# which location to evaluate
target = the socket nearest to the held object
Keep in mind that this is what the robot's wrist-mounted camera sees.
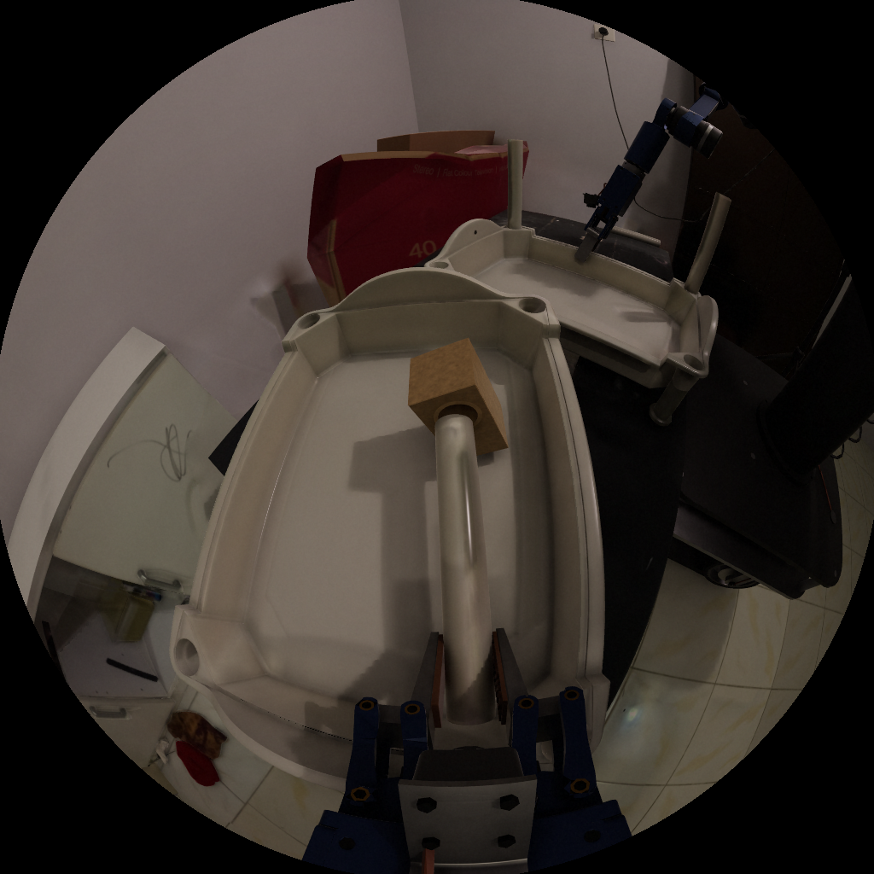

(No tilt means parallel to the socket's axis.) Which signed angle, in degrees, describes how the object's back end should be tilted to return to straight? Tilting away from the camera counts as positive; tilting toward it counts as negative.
-2°
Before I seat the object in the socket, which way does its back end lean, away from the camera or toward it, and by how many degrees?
Away from the camera, by 2 degrees.
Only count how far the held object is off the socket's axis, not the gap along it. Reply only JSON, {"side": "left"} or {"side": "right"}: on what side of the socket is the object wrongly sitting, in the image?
{"side": "left"}
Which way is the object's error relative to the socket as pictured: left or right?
Left
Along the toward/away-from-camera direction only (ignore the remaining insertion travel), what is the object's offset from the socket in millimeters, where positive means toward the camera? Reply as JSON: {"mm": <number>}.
{"mm": -6}
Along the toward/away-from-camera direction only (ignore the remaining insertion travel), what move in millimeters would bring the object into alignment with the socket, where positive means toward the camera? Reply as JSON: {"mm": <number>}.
{"mm": 6}
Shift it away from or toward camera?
Toward
